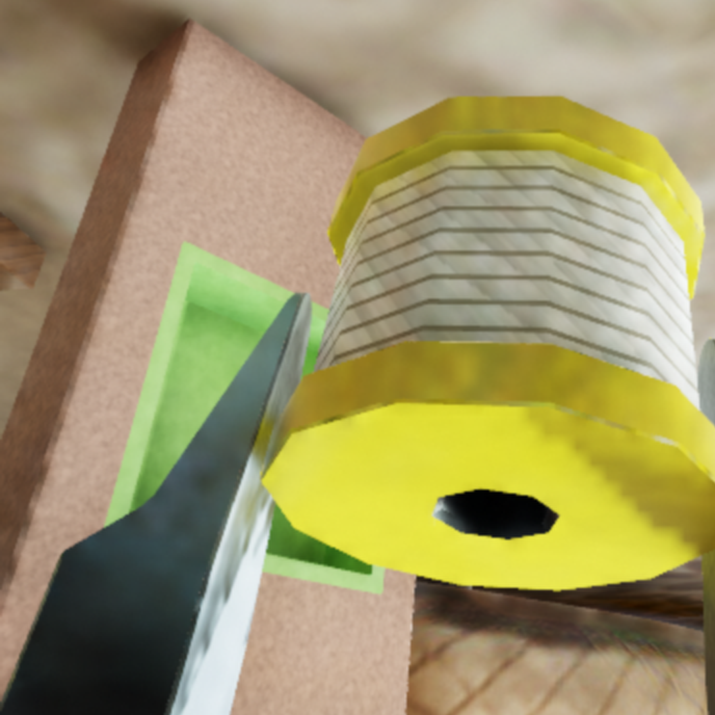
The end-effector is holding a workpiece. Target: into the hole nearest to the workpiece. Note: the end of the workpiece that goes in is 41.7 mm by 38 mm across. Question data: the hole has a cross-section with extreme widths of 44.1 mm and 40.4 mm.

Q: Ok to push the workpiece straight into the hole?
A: No. Tilt the workpiece's tail end 5.6° nearer to the camera, pivoting on its leading end. Turn it 8.1° anticlockwise, as seen from its tail end. Move the workpiece 12 mm further from the camera. Then guide it straight in.

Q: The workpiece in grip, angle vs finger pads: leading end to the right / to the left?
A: left

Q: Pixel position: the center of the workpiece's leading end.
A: (360, 399)

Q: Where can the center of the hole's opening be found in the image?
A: (285, 422)

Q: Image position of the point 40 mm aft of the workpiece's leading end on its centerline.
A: (639, 314)

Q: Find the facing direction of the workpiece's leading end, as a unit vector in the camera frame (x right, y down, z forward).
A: [-0.82, 0.32, 0.47]

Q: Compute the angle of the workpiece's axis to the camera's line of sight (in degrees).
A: 49.3°

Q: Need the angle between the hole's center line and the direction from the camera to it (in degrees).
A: 38.5°

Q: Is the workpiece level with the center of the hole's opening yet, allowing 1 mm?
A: no

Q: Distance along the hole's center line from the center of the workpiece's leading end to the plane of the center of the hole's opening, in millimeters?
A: 31 mm

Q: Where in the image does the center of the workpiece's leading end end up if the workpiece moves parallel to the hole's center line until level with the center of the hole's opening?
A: (223, 442)

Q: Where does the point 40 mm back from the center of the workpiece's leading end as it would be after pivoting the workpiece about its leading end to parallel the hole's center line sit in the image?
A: (623, 315)

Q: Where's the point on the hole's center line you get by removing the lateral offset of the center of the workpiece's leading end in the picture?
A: (420, 379)

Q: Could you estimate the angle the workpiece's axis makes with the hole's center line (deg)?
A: 5.6°
